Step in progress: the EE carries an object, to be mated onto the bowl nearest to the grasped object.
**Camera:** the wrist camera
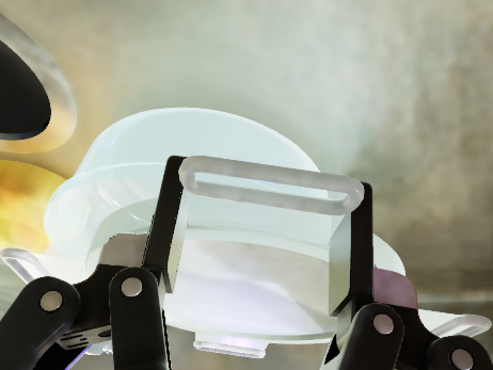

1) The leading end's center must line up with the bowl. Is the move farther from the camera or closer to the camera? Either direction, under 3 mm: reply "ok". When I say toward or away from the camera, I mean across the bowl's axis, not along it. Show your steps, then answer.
Leading end at (244, 276), bowl at (196, 250)
Gap along the axis ≈ 8.0 mm
Pushed straight on, it lands at (246, 262)
Its miss has a component of 4.1 px farther from the camera
Scale that way ≈ 0.81 px/mm
Offset = 4.1 / 0.81 = 5.1 mm
Answer: Closer
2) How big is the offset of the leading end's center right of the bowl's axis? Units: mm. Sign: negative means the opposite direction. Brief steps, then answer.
Leading end at (244, 276), bowl at (196, 250)
Gap along the axis ≈ 8.0 mm
Pushed straight on, it lands at (246, 262)
Its miss has a component of 51.3 px right
Scale that way ≈ 1.96 px/mm
Offset = 51.3 / 1.96 = 26.2 mm
Answer: 26.2
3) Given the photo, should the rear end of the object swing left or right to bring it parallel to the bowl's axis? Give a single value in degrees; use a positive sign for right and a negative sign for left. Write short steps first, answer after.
Leading end at (244, 276)
10 mm back along its center line: (241, 295)
If it were straight, that would be at (241, 295)
The difference has a component of 0.1 px right
At about 2.02 px/mm, that's 0.1 / 2.02 = 0.0 mm
Its rear end leans asin(0.0 / 10) = 0° that way
Answer: 0
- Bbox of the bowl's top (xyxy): [48, 161, 342, 300]
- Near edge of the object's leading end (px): (268, 197)
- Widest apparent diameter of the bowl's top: 299 px
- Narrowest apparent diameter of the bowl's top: 129 px
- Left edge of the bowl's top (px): (54, 227)
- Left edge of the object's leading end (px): (95, 253)
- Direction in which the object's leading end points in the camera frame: [0.13, -0.87, 0.48]
